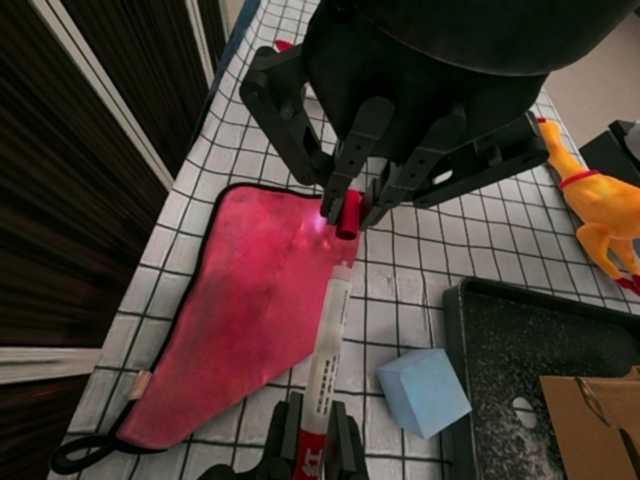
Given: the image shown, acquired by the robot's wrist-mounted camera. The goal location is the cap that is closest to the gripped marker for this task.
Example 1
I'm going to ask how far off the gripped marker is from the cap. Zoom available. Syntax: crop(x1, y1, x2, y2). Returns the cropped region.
crop(280, 230, 400, 350)
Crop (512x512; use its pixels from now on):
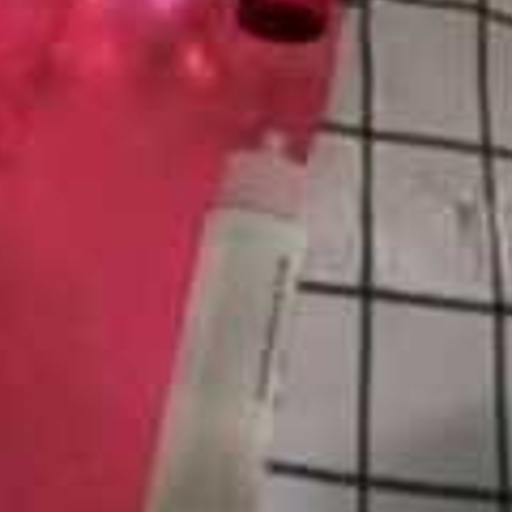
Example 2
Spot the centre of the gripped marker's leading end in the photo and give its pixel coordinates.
(274, 130)
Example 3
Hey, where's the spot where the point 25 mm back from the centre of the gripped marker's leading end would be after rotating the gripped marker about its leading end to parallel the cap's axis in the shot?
(259, 289)
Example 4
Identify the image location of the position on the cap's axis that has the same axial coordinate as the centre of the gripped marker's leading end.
(273, 131)
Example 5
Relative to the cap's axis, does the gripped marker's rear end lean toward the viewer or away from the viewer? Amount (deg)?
0°
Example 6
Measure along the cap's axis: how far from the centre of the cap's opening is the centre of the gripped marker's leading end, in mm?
19.0 mm
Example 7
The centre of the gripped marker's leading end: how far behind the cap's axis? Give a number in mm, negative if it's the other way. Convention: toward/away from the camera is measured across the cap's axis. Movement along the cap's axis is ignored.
-0.5
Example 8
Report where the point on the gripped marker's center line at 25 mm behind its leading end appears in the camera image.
(244, 287)
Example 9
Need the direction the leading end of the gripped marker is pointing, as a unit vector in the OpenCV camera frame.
[0.22, -0.89, 0.41]
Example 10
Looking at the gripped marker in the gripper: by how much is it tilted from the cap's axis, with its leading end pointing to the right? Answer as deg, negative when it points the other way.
5
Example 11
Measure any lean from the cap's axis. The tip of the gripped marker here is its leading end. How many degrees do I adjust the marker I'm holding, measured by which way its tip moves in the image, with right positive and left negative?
-5°
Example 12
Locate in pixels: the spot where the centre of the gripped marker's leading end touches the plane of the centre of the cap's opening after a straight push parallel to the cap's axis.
(285, 24)
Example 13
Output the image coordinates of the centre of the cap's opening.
(283, 25)
